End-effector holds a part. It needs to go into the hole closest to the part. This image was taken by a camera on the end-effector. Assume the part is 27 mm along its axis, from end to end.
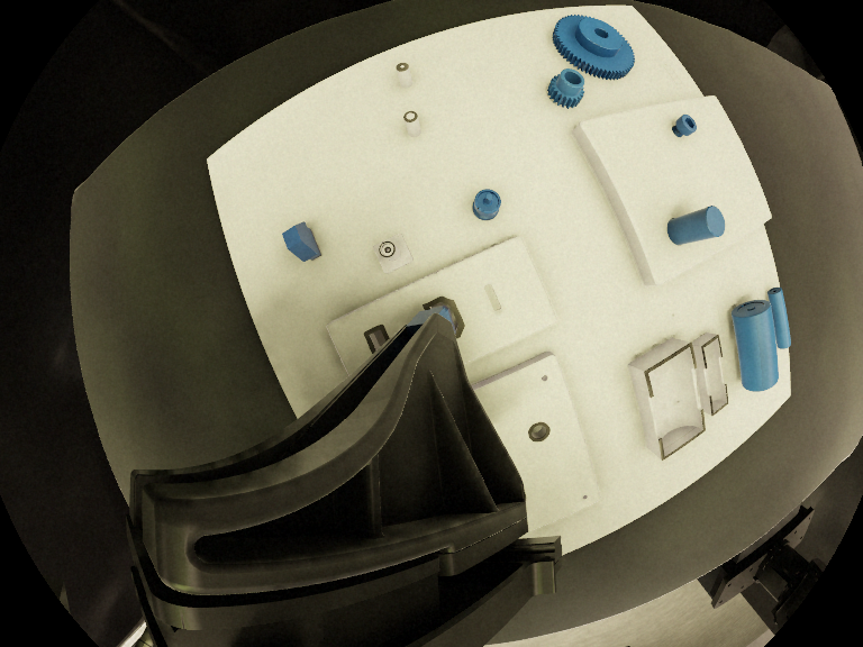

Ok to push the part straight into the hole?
Not yet. Tilt the part's back end 15° right and 19° up in the image, pivoting on its leading end. Then slide it straight in.
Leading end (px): (445, 321)
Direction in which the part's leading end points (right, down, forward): [0.33, -0.40, 0.85]
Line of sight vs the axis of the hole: 4°
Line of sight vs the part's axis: 30°
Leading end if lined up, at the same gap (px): (444, 321)
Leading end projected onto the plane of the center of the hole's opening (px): (446, 319)
